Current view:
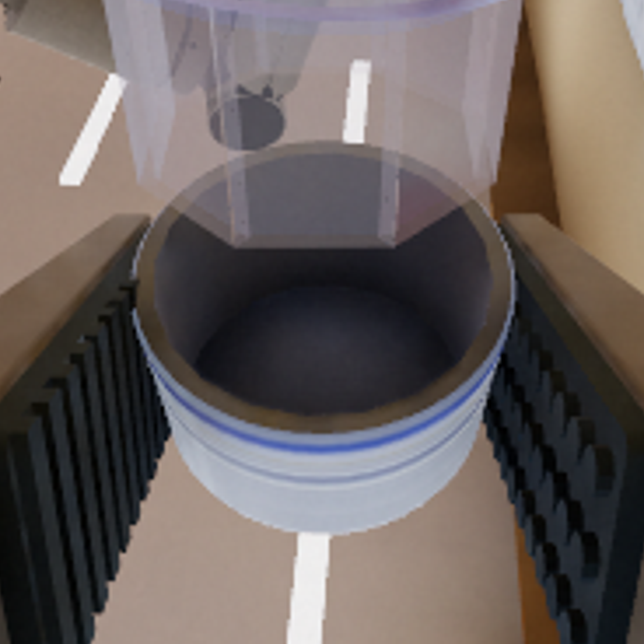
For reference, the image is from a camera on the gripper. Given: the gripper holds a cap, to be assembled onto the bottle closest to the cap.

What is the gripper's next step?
Tilt the cap's rear end 12° closer to the camera, pivoting on its leading end. Then push it straight on.

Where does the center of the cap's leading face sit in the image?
(322, 272)

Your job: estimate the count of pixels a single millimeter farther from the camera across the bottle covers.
6.7

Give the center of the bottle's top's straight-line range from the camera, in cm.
7.4 cm

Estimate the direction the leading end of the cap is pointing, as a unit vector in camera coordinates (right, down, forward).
[-0.01, -0.49, -0.87]

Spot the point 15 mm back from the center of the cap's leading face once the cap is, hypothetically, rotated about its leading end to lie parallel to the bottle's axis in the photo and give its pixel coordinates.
(324, 393)

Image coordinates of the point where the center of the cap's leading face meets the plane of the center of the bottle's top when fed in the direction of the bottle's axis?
(320, 147)

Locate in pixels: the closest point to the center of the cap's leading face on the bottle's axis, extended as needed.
(321, 271)
